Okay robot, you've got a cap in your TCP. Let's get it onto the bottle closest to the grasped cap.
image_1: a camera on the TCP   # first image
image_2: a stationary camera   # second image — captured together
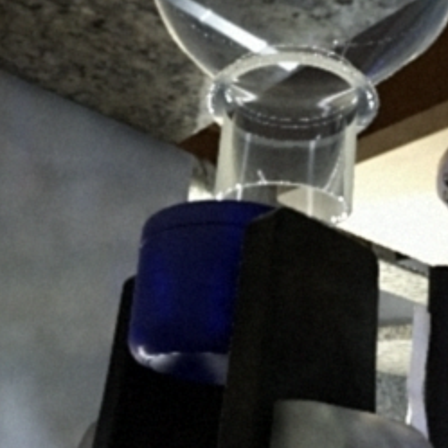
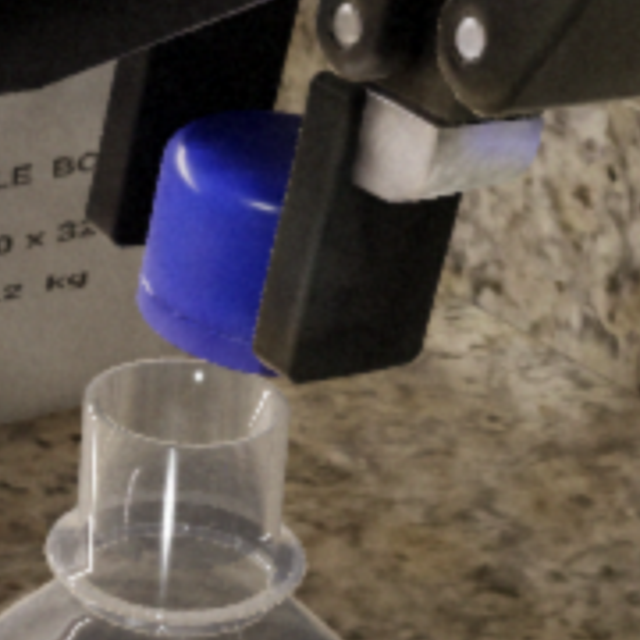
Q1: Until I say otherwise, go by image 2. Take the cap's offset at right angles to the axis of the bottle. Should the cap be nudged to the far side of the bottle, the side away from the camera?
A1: No
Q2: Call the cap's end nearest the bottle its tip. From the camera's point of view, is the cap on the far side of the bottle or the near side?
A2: The far side
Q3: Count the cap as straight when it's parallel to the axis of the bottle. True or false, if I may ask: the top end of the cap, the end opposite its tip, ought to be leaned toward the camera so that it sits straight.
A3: False
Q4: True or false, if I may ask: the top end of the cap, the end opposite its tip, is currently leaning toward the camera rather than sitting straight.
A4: True
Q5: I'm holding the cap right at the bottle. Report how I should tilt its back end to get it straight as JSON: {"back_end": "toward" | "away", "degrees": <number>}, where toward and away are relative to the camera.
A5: {"back_end": "away", "degrees": 2}
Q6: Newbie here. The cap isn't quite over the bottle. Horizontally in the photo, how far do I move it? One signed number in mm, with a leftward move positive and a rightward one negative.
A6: +8 mm
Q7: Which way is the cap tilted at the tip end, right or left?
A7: Left
